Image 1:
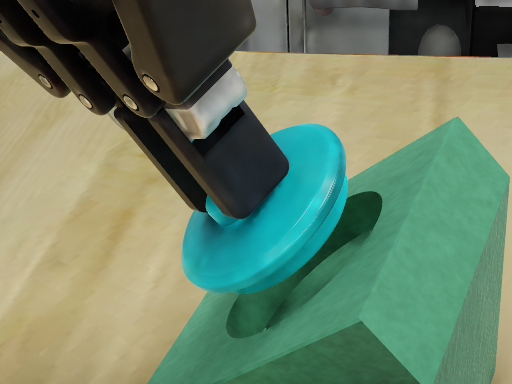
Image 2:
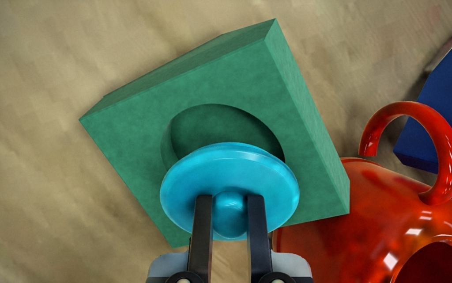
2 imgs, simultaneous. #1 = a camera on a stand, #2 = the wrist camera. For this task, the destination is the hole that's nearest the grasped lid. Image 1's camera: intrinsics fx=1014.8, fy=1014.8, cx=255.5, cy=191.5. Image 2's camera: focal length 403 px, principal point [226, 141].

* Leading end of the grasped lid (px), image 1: [280, 224]
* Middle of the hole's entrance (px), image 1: [302, 262]
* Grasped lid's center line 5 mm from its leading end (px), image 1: [268, 213]
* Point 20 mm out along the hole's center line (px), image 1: [256, 213]
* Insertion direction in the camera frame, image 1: [0.67, 0.72, 0.21]
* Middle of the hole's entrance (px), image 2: [220, 160]
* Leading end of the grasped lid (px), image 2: [229, 182]
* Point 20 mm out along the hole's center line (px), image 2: [208, 187]
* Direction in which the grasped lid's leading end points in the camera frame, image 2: [0.00, -0.67, 0.75]
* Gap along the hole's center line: 14.7 mm
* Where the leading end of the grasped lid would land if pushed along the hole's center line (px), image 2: [237, 162]
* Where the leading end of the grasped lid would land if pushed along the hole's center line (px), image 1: [314, 261]

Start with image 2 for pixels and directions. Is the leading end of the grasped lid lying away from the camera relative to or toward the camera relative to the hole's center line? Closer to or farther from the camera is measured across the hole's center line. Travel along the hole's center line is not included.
Toward

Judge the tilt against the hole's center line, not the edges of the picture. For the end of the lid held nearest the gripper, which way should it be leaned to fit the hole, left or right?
left

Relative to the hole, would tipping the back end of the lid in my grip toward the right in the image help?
No

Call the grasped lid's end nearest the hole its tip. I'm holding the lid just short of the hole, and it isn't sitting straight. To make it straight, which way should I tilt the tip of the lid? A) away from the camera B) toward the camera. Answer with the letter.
A
